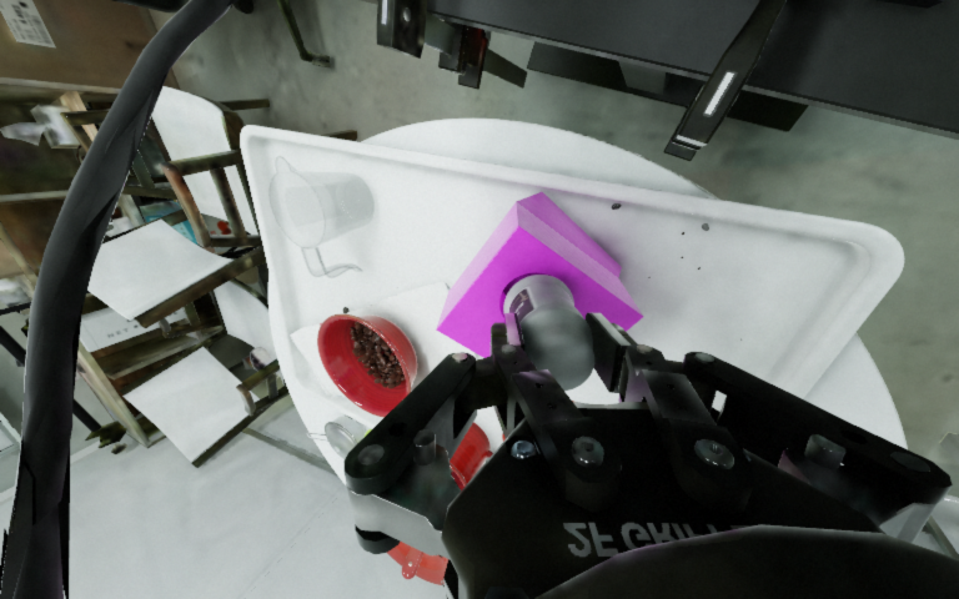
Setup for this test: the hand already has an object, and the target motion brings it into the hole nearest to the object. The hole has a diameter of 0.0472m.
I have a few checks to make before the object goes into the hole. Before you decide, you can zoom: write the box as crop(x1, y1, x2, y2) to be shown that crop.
crop(380, 200, 640, 460)
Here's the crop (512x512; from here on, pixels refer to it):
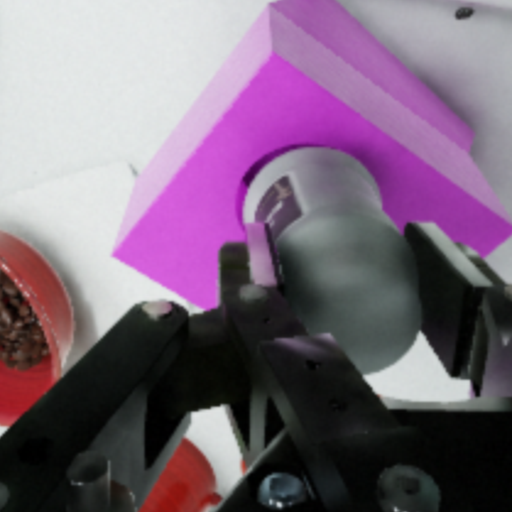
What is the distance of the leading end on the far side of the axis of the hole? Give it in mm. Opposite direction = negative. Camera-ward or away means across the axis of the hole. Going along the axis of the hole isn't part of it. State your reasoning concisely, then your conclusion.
Leading end at [311, 211], hole at [303, 205]
Gap along the axis ≈ 12.7 mm
Pushed straight in, it lands at [308, 191]
Its miss has a component of 12.5 px towards the camera
Scale that way ≈ 2.5 px/mm
Offset = 12.5 / 2.5 = 5.0 mm
Final answer: -5.0
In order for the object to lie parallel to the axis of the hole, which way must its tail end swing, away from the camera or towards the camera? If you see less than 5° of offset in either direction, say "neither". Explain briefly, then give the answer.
If it were straight, the object would be seen about 32° from end-on
It's seen about 23° from end-on
Its tail end leans 32 - 23 = 9° towards the camera, so its leading end points away from the camera
Final answer: Away
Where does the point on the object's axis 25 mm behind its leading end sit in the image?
[324, 243]
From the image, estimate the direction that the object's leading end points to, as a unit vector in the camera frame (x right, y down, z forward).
[0.02, -0.34, 0.94]
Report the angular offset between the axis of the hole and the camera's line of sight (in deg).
32
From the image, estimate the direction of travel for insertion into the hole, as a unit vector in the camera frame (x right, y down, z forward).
[0.08, -0.51, 0.86]
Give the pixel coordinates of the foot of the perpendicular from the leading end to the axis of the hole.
[306, 224]
